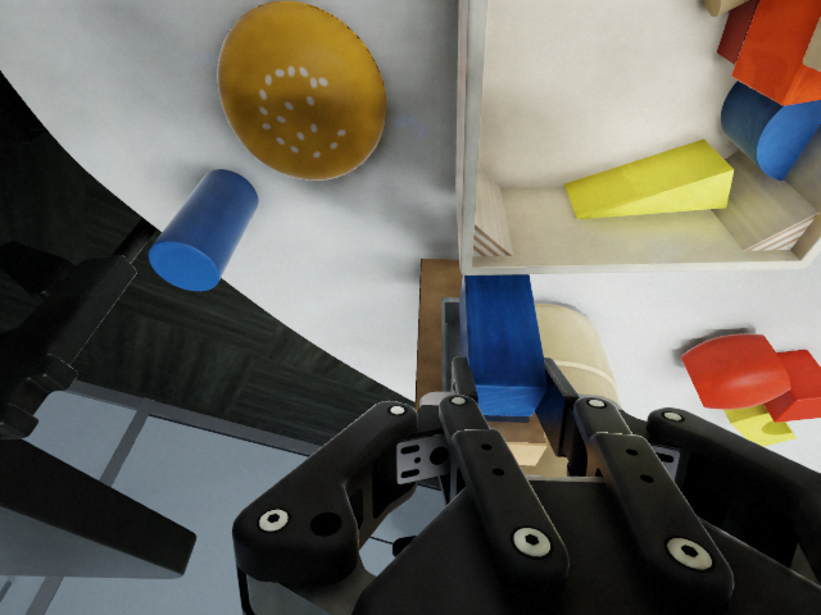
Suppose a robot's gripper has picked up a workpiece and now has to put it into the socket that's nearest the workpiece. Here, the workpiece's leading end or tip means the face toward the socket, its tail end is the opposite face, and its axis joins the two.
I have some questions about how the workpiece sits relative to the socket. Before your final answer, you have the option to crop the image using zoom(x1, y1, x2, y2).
zoom(390, 280, 620, 510)
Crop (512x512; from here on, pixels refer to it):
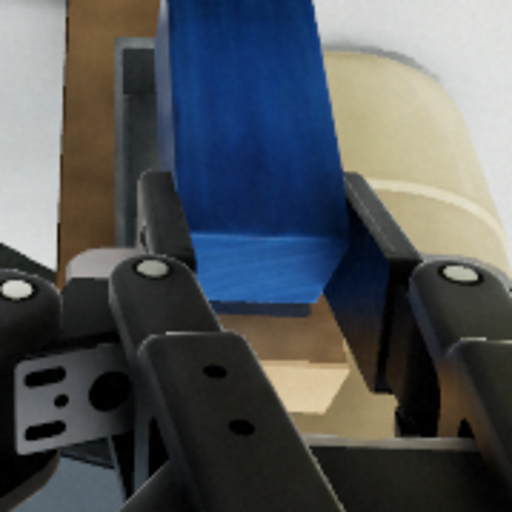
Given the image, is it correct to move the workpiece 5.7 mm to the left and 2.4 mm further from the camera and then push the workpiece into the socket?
No. Swing the workpiece's tail end 7° further from the camera, pivoting on its leading end. Then make that move, and push it straight in.
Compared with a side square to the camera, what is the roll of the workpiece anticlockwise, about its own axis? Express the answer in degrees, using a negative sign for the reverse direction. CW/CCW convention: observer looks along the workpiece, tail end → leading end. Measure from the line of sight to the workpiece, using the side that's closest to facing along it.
19
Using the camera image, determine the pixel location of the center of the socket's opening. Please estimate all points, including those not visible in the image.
(200, 159)
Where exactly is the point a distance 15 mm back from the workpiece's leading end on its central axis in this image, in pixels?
(239, 125)
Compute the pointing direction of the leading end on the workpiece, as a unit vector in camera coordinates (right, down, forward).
[0.02, 0.58, 0.81]
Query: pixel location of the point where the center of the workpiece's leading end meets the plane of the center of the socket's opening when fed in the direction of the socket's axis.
(224, 175)
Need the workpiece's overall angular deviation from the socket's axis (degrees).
7°
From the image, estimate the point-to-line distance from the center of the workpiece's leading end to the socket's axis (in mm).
6.2 mm
